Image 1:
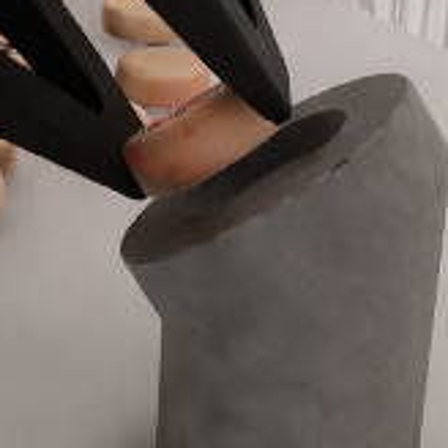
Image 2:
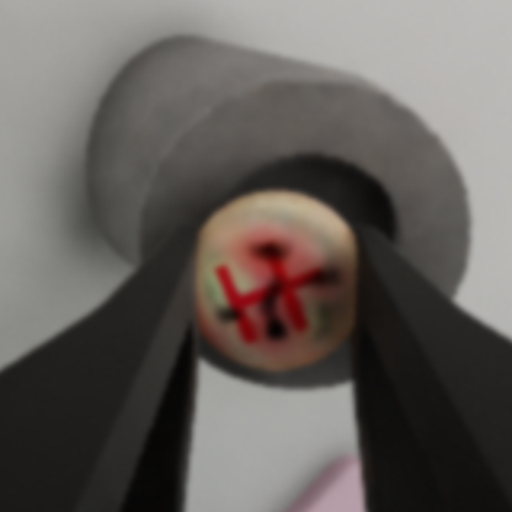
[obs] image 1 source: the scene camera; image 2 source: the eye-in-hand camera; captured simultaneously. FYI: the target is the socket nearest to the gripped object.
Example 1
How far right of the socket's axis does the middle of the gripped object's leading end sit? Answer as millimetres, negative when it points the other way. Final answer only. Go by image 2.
-5

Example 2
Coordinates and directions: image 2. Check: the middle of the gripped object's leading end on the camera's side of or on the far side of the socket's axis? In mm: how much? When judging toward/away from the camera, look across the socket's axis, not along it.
far side, 2 mm

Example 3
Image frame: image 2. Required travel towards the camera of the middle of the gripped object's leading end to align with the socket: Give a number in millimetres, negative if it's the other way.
2
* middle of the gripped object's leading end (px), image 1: (221, 159)
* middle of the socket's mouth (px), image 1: (263, 161)
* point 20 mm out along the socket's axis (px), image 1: (200, 57)
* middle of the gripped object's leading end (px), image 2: (275, 270)
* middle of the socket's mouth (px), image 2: (306, 246)
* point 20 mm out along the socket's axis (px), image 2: (317, 299)
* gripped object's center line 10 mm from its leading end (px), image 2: (276, 291)
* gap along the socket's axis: 4 mm
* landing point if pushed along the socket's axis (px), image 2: (274, 261)
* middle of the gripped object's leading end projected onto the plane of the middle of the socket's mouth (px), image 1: (234, 180)

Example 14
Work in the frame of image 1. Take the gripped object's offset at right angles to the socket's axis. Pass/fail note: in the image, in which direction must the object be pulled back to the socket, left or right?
Right
